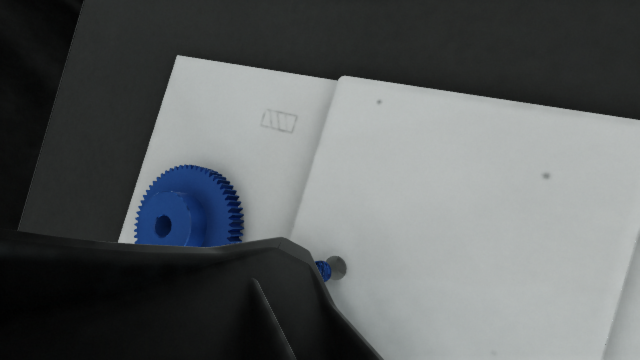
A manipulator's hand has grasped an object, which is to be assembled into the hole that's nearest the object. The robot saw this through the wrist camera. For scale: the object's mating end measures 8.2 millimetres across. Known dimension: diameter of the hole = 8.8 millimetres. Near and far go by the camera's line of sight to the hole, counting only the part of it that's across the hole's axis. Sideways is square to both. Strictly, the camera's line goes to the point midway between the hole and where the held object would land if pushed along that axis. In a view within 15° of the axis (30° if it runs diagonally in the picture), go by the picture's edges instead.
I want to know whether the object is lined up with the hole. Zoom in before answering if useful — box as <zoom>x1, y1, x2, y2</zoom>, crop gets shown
<zoom>280, 210, 380, 310</zoom>
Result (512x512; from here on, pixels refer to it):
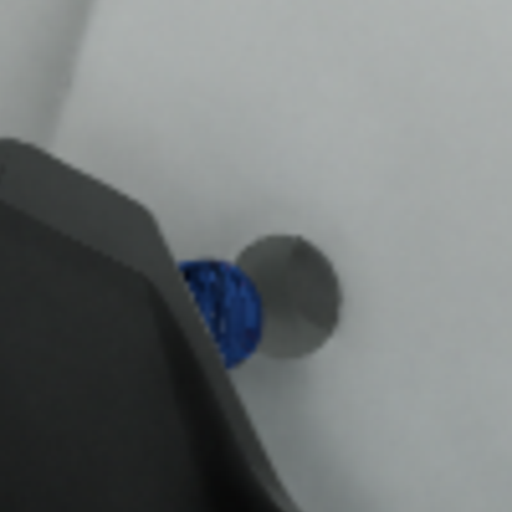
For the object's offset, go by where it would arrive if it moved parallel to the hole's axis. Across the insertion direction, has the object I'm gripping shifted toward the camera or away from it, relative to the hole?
It has shifted away from the camera.
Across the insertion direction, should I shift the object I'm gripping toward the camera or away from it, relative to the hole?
I should shift it toward the camera.
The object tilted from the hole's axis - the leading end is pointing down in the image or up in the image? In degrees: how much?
Unclear from this view: somewhere between 18 deg up and 14 deg down. I'd look again from closer, or from another side.
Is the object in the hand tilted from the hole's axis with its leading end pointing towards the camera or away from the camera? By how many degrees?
Hard to tell from this view: probably between 31 deg towards and 1 deg away. I'd look again from closer, or from another side.
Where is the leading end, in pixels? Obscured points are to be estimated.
(214, 314)
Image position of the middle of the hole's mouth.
(282, 297)
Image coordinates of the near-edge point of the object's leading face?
(261, 297)
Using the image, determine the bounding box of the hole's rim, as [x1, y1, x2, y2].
[226, 235, 338, 358]
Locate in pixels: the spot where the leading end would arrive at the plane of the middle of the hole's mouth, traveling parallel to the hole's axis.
(238, 306)
